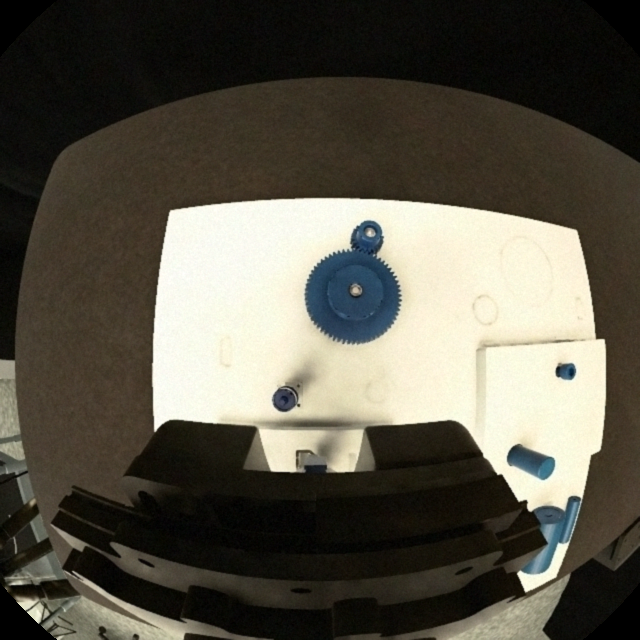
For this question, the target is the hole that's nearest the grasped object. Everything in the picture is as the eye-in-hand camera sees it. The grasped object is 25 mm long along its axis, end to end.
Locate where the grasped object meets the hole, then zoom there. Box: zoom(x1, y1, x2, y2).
zoom(280, 410, 380, 510)
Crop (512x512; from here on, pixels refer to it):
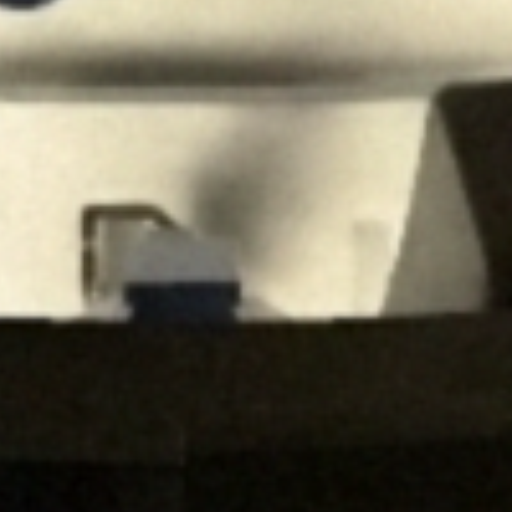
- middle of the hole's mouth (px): (138, 286)
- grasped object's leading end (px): (185, 293)
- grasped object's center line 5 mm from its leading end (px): (184, 308)
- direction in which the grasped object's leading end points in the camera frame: [-0.01, 0.17, 0.99]
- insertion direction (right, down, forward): [0.00, 0.14, 0.99]
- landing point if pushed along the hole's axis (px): (186, 275)
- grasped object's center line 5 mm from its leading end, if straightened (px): (184, 309)
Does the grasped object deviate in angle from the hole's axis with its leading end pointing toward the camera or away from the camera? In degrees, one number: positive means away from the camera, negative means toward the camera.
+2
